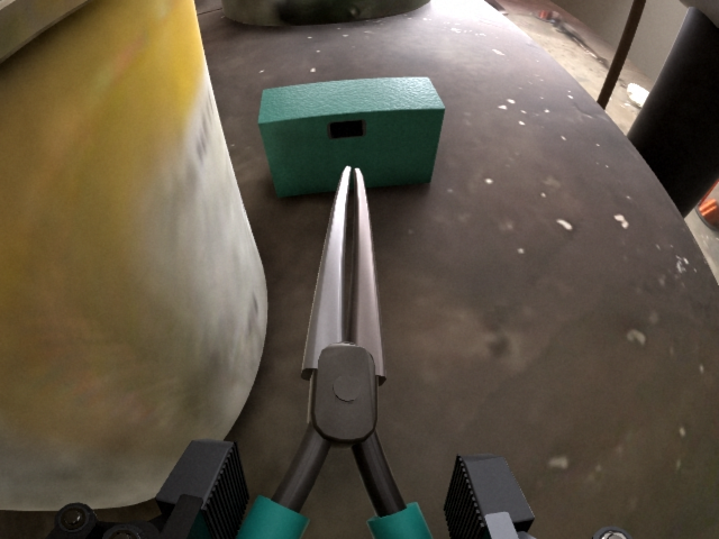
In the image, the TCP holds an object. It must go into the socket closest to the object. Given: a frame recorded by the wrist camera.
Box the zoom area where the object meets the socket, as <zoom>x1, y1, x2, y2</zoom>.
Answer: <zoom>250, 80, 440, 270</zoom>
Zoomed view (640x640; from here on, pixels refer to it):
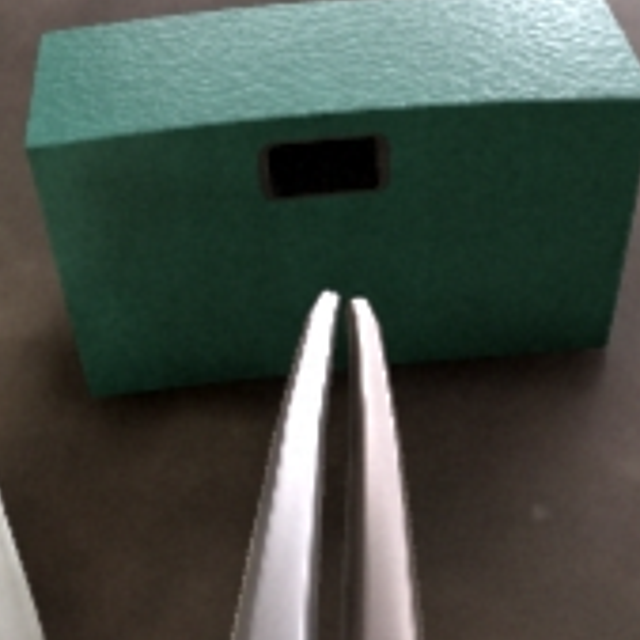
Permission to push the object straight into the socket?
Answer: Not yet. Tilt the object's tail end 6 degrees right and 10 degrees away from the camera, pivoting on its leading end. Twist it 14 degrees counterclockwise, as seen from its tail end. Shift the object 2.8 mm away from the camera. Then guide it straight in.
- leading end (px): (343,303)
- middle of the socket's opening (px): (324,167)
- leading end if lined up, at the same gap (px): (350,320)
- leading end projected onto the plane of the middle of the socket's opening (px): (318,151)
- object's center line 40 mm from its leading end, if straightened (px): (391,601)
